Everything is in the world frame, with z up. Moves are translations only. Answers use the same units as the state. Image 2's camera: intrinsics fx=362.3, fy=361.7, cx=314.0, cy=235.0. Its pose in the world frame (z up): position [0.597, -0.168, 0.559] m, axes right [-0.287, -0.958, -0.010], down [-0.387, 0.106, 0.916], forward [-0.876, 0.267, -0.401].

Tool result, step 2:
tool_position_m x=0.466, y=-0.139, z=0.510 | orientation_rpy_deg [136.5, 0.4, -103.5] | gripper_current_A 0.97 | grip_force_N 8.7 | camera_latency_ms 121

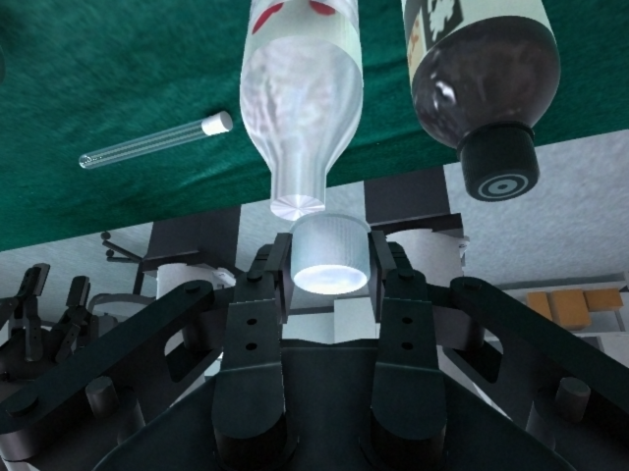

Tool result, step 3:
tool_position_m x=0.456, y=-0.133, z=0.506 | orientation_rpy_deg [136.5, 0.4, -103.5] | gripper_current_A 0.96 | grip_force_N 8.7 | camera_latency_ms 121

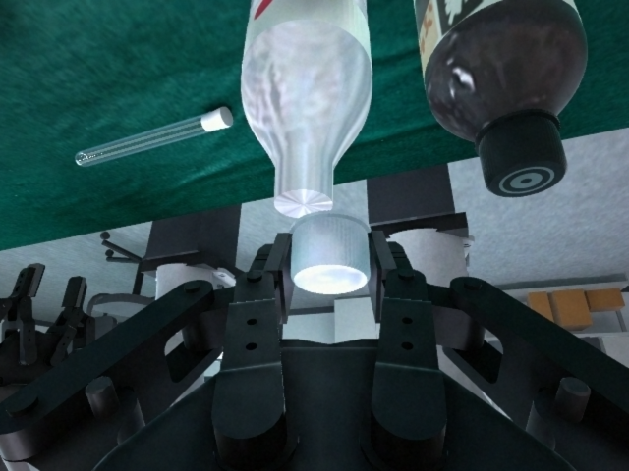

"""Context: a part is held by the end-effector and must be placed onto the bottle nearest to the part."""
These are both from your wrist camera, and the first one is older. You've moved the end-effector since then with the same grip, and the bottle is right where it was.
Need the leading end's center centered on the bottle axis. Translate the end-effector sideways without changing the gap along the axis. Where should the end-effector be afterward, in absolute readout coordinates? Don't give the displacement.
x=0.459, y=-0.122, z=0.506
